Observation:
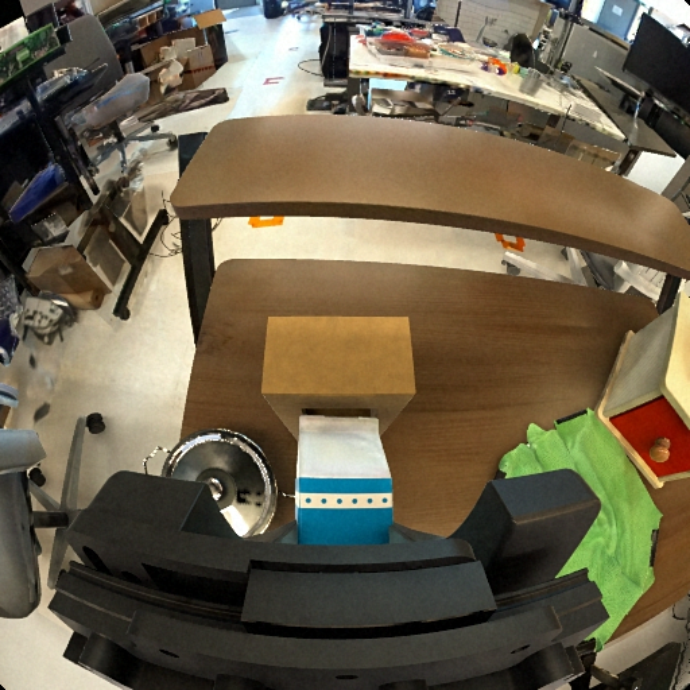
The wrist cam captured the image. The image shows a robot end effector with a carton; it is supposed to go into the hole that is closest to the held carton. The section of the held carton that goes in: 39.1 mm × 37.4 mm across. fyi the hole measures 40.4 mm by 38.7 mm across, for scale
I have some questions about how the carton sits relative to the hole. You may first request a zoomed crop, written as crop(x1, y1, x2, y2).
crop(230, 320, 470, 560)
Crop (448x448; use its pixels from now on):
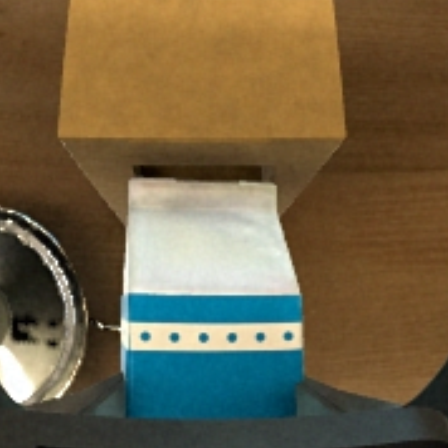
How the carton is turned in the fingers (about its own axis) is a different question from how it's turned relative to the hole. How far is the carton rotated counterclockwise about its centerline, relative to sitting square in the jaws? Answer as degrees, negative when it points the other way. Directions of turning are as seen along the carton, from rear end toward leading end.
-8
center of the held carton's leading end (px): [203, 180]
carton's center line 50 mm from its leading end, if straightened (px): [204, 373]
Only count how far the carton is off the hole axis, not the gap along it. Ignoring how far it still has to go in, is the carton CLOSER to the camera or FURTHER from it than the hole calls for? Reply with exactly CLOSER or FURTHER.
CLOSER
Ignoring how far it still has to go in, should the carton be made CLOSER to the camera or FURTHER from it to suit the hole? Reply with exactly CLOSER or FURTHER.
FURTHER
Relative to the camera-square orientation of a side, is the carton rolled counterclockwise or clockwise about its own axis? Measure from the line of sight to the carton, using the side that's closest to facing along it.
clockwise
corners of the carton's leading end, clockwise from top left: [130, 176], [275, 180], [272, 182], [130, 178]
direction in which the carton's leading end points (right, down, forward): [-0.01, -0.91, 0.41]
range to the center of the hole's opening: 18.7 cm
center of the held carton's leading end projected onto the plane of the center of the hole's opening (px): [203, 160]
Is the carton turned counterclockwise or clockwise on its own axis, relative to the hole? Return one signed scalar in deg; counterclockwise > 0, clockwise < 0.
-7
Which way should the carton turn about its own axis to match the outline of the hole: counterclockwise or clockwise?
counterclockwise
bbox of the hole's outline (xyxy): [128, 165, 278, 192]
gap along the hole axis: 5.2 mm
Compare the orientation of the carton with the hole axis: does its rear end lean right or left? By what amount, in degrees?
0°
